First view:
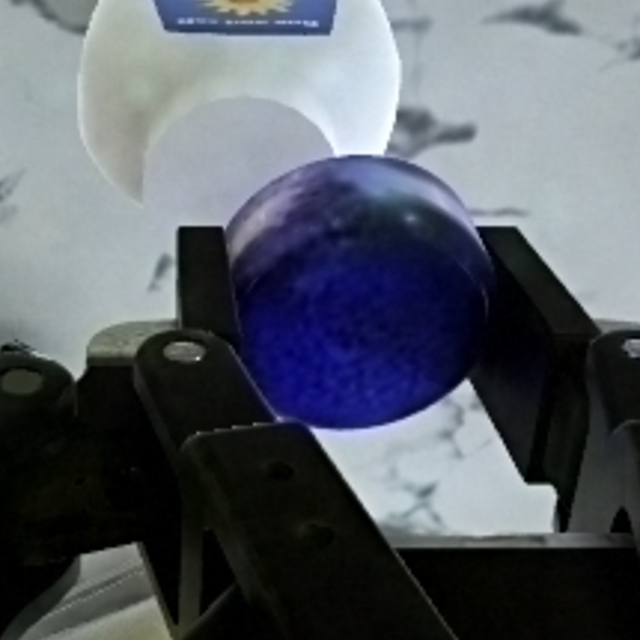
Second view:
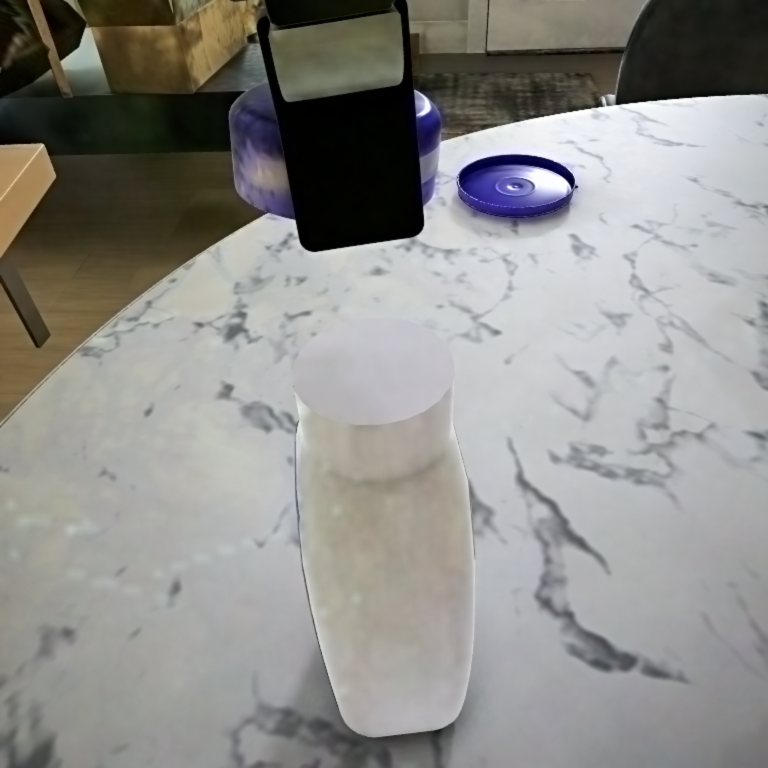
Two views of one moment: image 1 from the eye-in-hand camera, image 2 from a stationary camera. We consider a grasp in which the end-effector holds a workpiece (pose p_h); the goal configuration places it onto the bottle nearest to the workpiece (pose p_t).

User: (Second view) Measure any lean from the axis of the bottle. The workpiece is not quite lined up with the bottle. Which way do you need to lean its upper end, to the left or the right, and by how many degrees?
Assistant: To the left, 6°
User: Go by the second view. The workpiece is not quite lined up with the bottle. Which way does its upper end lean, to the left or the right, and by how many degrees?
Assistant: To the right, 6°
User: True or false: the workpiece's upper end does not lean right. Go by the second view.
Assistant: false
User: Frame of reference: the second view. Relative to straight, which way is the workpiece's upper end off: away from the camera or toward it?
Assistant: Its upper end is off away from the camera.
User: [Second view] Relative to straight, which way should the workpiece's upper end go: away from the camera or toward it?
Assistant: Its upper end should go toward the camera.
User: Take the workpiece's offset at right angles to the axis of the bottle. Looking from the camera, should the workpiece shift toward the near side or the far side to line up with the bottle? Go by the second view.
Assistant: Near side
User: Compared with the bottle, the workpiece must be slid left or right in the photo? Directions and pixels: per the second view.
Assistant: Right
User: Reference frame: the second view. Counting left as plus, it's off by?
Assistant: 3.9 mm
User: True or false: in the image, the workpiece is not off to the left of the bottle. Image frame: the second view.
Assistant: False
